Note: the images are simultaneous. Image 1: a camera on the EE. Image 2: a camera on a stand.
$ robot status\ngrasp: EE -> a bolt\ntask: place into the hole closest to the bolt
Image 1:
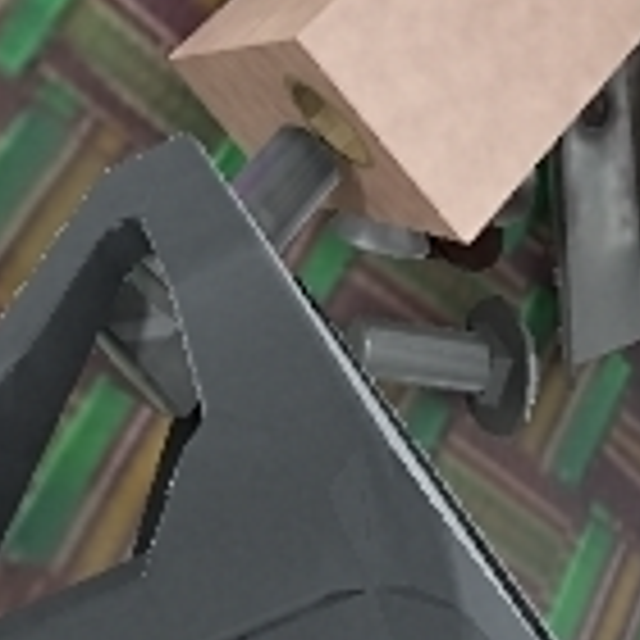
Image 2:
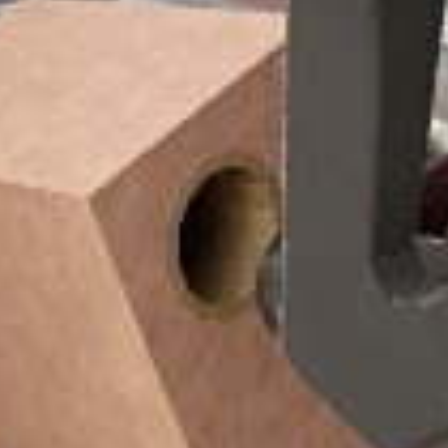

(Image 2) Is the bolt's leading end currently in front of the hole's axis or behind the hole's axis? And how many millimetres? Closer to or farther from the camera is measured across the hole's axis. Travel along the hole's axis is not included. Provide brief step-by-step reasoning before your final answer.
Image 2: leading end at [282, 282], hole at [228, 236]
Image 1: leading end at [314, 146], hole at [327, 121]
Let g be the gap along the axis, d the offset away from image 2's camera, and s the offset downward in image 2
s ≈ 3.1 mm
In image 2 it looks 5.8 mm out along the axis: 0.74 g + 0.67 d - 0.01 s = 5.8
In image 1 it looks 3.5 mm out along the axis: 0.96 g + 0.23 d + 0.14 s = 3.5
Solving: g = 1.5 mm, d = 7.0 mm
So: 7.0 mm behind
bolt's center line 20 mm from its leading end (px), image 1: [216, 262]
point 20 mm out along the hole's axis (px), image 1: [216, 234]
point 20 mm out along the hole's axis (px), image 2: [403, 272]
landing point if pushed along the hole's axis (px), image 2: [270, 279]
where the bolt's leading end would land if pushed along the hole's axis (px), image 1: [322, 138]
